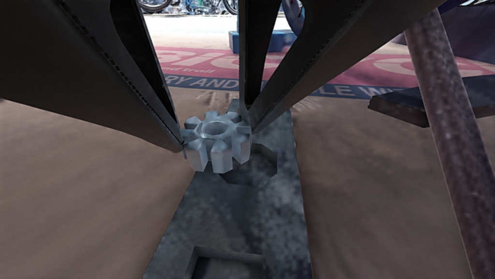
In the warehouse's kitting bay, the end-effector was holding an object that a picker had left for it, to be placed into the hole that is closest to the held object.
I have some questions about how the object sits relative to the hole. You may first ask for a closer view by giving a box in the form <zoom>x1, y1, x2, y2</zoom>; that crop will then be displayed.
<zoom>90, 49, 320, 279</zoom>
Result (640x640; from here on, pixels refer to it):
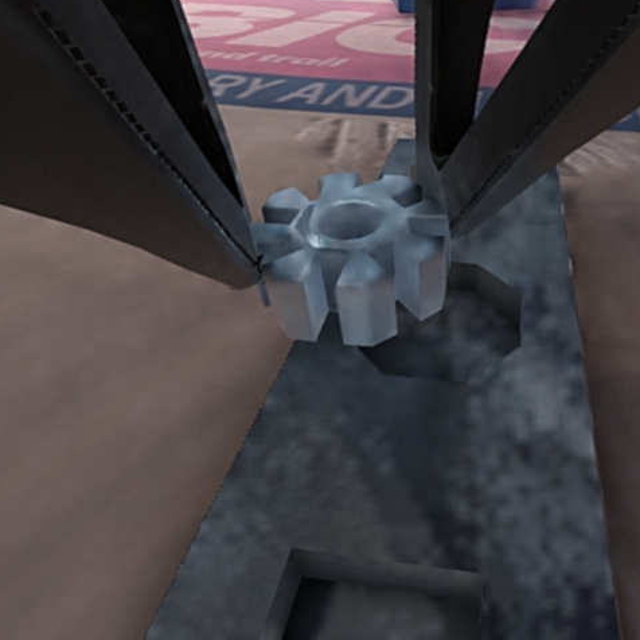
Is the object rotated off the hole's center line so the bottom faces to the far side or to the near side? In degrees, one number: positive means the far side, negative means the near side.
+3
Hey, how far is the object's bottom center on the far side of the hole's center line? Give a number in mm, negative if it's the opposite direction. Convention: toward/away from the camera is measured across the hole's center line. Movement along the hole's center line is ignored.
-0.6
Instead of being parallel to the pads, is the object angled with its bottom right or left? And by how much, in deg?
Left, 1°
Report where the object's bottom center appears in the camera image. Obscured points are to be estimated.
[357, 278]
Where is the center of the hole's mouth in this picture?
[435, 311]
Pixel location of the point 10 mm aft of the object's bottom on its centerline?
[350, 229]
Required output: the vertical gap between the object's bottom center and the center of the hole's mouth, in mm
9.5 mm
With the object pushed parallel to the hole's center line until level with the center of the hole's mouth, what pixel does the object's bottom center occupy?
[362, 320]
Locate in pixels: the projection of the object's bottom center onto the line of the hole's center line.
[434, 270]
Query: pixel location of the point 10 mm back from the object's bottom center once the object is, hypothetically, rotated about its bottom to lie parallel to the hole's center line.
[350, 228]
